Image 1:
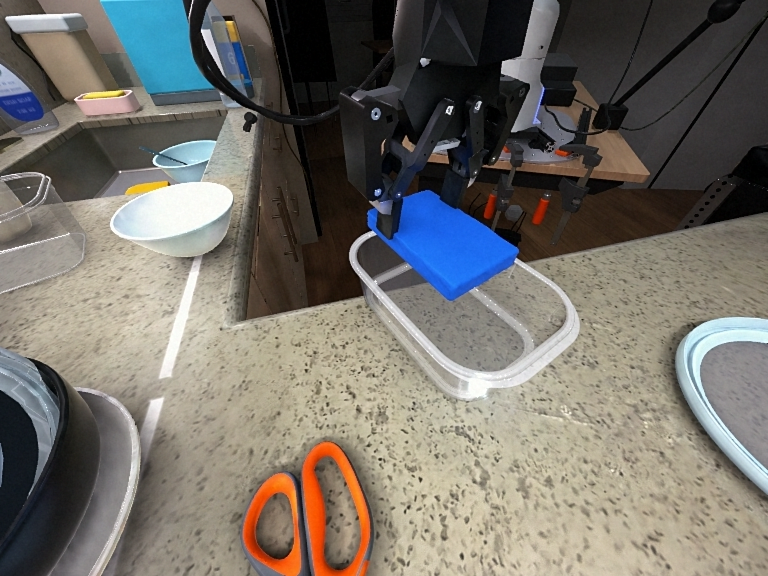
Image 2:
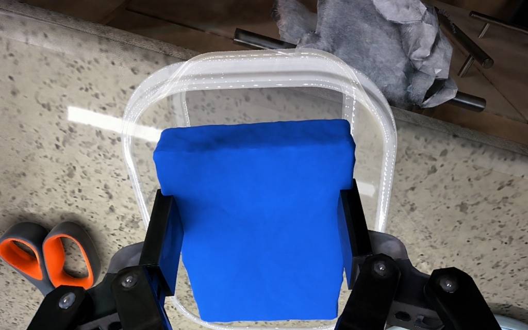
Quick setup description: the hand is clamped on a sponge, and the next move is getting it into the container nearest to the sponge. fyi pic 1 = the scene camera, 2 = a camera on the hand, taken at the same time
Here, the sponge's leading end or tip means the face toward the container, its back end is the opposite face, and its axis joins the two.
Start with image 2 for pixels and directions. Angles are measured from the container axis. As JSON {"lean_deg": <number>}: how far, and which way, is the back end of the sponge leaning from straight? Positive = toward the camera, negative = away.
{"lean_deg": -1.9}

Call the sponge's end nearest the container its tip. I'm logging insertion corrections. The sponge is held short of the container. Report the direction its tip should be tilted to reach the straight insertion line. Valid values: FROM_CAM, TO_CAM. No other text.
FROM_CAM

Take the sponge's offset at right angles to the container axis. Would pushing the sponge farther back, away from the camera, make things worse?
No

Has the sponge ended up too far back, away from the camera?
No
